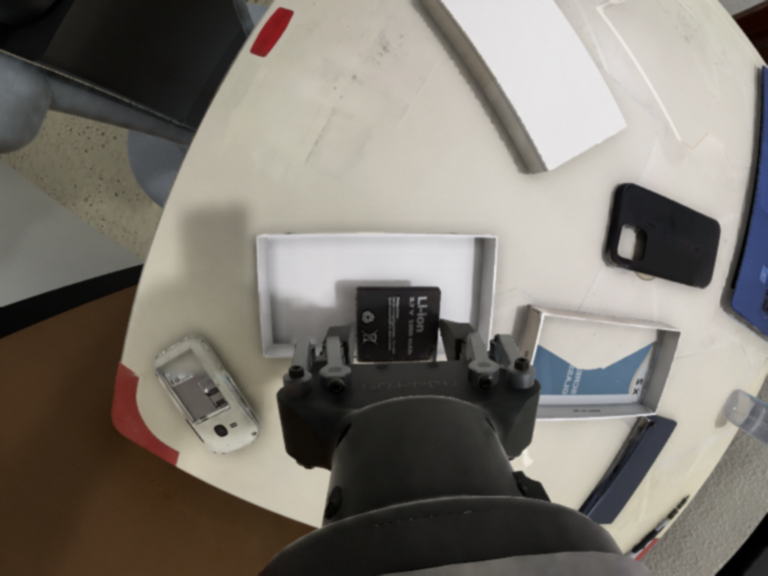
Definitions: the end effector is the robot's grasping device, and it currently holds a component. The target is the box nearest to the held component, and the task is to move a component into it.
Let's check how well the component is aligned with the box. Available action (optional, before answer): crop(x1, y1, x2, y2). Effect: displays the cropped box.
crop(220, 60, 630, 470)
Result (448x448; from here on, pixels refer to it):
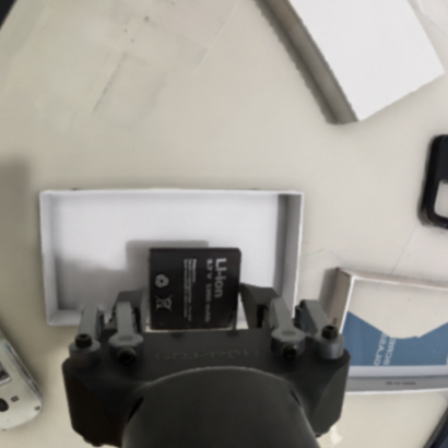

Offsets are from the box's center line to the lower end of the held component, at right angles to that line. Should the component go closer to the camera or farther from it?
Closer

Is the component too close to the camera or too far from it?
Too far

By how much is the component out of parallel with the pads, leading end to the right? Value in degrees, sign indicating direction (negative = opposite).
0.3

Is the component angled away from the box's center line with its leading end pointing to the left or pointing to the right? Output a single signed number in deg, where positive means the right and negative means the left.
4.3

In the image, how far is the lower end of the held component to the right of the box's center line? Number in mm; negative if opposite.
7.7

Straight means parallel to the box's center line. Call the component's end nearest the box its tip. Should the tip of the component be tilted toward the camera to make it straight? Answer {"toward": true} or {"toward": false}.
{"toward": false}

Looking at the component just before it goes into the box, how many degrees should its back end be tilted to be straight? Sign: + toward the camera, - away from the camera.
+5.6°
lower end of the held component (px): (193, 288)
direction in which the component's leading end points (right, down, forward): [-0.01, -0.30, 0.95]

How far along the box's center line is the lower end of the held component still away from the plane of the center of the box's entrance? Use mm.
Can't tell exactly from nearly end-on: roughly 0 to 15 mm. A look from the side would settle it.
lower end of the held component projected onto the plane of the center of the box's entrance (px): (192, 284)
